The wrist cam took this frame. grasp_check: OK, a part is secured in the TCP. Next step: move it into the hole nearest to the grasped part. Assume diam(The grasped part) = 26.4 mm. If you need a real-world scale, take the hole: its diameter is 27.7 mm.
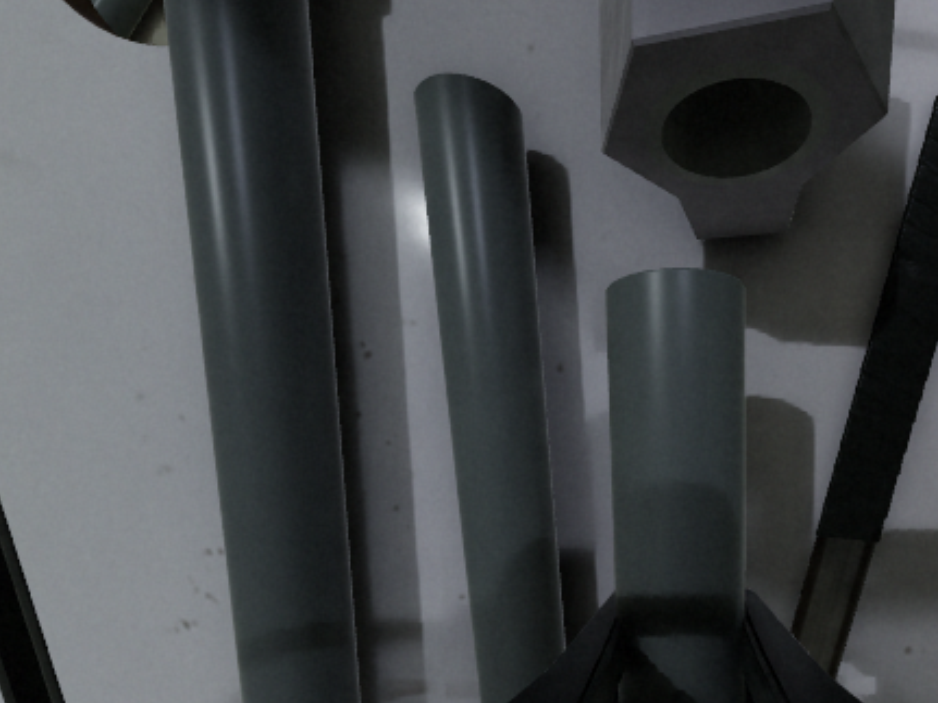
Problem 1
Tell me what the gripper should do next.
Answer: Move the part 10.8 mm right and 3.9 mm farther from the camera. Then slide it straight in.
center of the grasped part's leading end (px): (674, 292)
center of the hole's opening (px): (734, 136)
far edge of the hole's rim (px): (729, 177)
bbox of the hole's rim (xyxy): [661, 78, 811, 177]
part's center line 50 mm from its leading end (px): (678, 547)
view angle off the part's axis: 73 degrees
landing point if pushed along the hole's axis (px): (676, 126)
